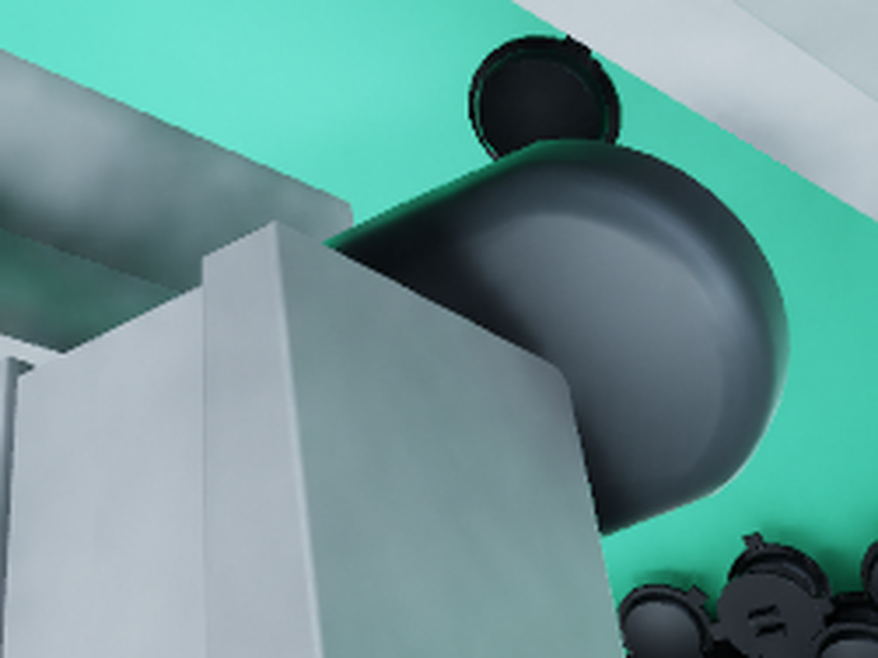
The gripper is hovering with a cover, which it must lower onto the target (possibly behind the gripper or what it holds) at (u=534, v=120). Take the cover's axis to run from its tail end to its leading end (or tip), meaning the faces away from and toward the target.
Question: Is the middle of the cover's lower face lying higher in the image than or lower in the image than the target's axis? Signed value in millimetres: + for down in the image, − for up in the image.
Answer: 4.5
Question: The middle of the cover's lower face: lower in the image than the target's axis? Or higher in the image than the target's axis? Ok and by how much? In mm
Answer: 4.5 mm lower
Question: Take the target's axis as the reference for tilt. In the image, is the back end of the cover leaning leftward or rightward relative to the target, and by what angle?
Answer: Leftward, 2°
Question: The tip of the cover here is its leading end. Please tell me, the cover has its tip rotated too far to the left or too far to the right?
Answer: Too far to the right.
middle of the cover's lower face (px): (422, 393)
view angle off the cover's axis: 36°
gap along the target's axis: 32.1 mm
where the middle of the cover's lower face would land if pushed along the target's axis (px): (576, 184)
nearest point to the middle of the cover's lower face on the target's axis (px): (369, 313)
